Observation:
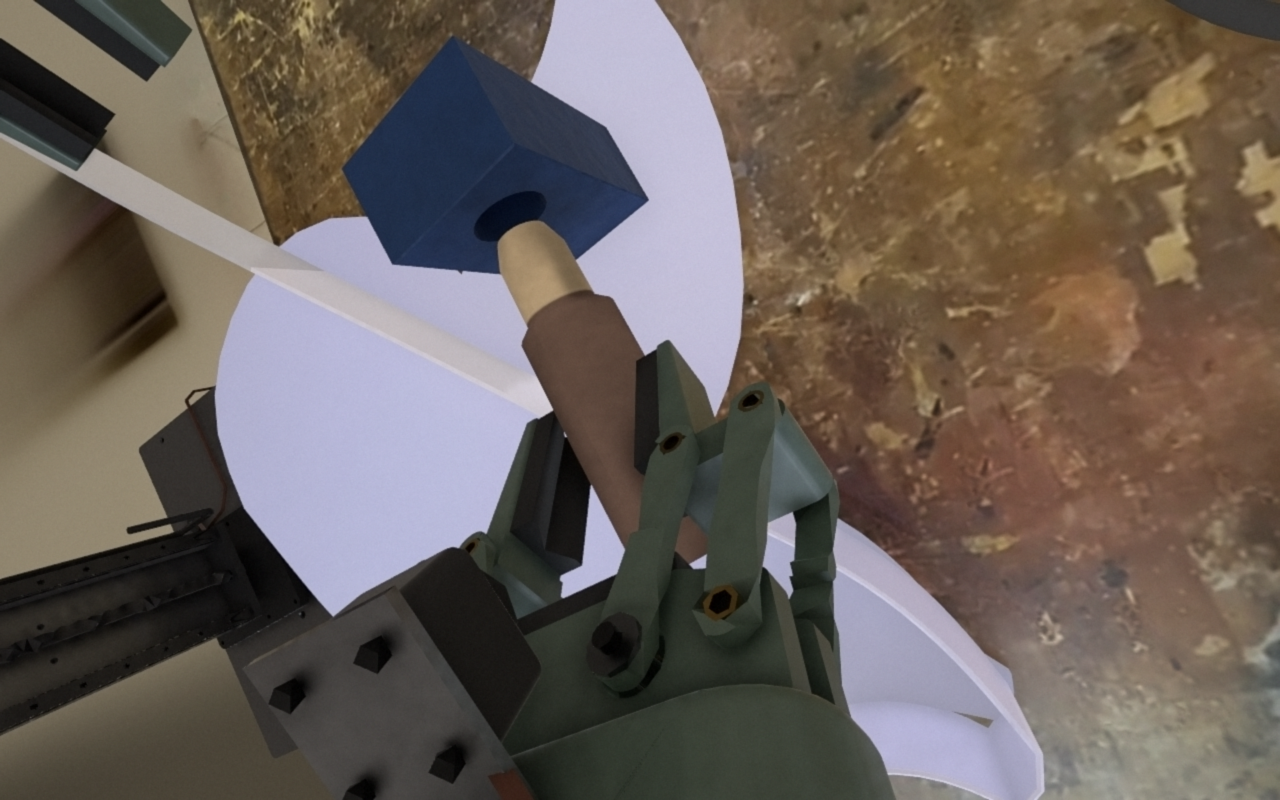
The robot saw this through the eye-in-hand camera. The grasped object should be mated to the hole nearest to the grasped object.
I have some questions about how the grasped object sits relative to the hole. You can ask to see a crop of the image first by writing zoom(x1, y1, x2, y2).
zoom(350, 80, 740, 470)
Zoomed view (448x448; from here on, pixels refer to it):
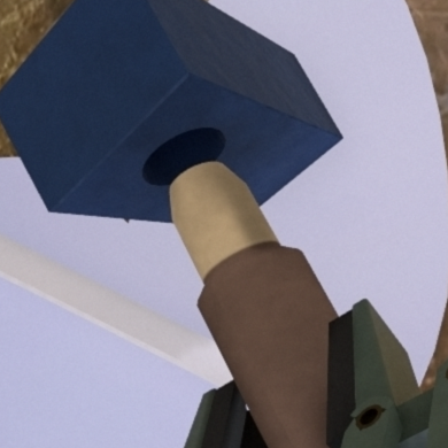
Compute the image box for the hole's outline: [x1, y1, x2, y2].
[141, 127, 226, 185]
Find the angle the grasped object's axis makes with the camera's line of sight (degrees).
64 degrees
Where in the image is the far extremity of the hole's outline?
(194,175)
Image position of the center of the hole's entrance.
(184,157)
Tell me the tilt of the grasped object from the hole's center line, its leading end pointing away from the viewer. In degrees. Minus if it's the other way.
1
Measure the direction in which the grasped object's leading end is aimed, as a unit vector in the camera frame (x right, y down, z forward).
[-0.47, -0.87, 0.12]
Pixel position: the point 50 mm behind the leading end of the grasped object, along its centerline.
(275,325)
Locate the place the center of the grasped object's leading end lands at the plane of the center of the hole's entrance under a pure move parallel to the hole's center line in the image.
(177,144)
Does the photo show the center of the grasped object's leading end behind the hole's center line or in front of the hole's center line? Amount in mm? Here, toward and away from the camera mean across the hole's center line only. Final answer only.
in front, 9 mm
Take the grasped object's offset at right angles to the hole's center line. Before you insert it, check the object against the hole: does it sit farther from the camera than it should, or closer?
Closer
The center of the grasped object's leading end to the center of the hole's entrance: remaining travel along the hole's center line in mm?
12 mm
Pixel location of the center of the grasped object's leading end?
(196,177)
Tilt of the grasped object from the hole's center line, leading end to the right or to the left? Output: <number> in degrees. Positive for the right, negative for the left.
1
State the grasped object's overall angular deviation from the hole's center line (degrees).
1 degree
